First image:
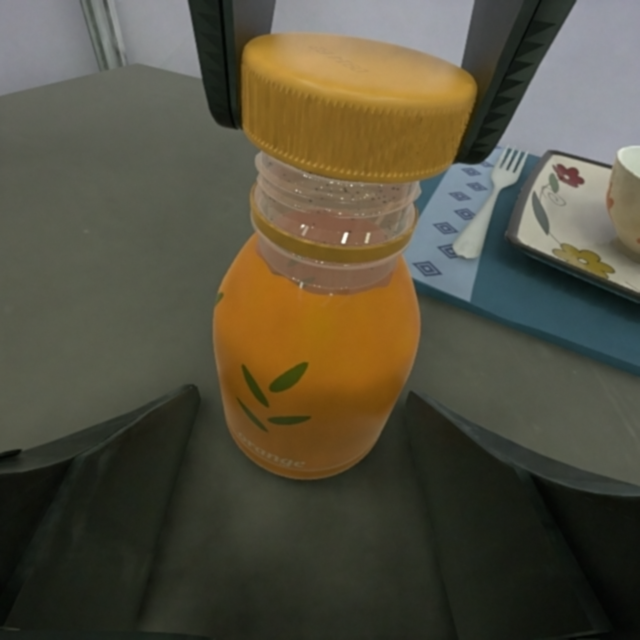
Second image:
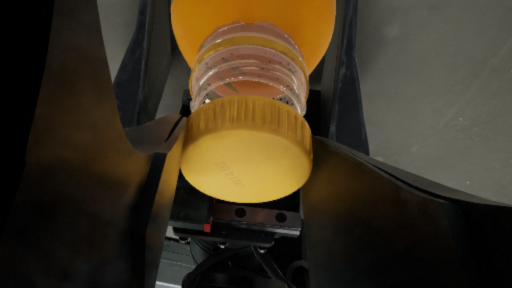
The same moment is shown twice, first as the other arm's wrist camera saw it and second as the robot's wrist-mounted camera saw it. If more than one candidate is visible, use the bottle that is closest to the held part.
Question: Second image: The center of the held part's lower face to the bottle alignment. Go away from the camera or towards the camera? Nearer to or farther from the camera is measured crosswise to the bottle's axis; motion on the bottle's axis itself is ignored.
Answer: Towards

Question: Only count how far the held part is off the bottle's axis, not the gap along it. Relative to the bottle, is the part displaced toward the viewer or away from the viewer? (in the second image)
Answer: Away from the viewer

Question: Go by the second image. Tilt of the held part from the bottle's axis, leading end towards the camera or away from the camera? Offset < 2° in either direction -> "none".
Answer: none
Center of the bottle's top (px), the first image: (343, 147)
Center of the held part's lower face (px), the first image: (349, 133)
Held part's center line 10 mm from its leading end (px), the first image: (360, 71)
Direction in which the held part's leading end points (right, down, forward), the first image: [-0.12, 0.68, 0.73]
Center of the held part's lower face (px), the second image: (247, 139)
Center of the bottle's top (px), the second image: (247, 118)
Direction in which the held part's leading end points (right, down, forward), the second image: [0.02, -0.79, 0.62]
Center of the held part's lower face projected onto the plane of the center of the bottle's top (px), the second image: (247, 128)
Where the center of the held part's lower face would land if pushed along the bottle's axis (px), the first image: (346, 157)

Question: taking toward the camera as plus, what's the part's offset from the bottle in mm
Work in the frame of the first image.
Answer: +5 mm

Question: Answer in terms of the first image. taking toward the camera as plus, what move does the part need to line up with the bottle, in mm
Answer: -5 mm
